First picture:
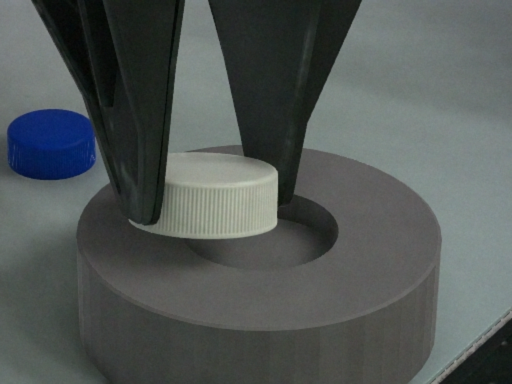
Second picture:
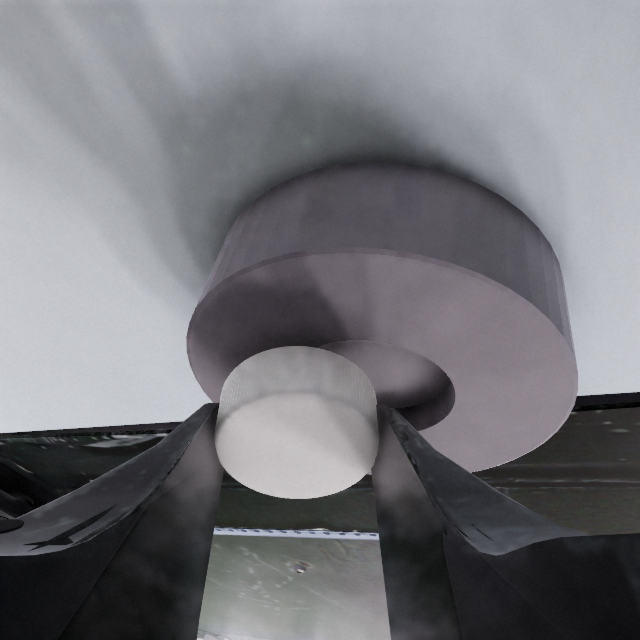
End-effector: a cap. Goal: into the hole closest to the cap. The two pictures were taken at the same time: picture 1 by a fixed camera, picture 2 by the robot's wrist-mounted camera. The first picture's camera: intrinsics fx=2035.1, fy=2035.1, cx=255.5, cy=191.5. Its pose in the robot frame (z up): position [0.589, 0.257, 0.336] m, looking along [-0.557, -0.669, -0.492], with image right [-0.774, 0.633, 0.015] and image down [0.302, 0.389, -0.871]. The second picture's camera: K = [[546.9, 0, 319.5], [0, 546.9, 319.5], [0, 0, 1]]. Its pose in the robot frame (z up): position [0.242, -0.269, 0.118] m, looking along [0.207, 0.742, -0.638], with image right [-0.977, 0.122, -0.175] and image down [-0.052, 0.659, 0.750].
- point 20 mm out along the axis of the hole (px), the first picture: (260, 169)
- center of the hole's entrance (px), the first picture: (259, 228)
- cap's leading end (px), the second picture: (298, 405)

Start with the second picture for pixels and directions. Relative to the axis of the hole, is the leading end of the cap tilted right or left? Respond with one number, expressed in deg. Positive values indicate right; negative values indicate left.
-9

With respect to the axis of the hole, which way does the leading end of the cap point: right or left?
left
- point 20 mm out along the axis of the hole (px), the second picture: (361, 456)
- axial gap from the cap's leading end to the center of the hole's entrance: 0.81 cm
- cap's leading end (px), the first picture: (202, 220)

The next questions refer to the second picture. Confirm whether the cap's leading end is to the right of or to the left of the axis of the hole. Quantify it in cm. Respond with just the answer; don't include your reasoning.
left, 1.90 cm
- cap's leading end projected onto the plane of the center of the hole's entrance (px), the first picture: (202, 244)
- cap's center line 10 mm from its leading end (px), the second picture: (297, 433)
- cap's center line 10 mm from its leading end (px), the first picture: (203, 186)
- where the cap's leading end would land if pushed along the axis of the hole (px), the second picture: (304, 381)
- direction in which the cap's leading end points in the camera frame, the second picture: [0.00, -0.60, 0.80]
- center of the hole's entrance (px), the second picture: (370, 392)

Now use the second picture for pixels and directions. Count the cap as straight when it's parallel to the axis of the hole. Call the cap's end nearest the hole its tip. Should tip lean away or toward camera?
toward

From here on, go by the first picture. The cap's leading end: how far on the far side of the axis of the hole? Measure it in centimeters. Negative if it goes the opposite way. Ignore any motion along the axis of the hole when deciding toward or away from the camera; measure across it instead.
-0.95
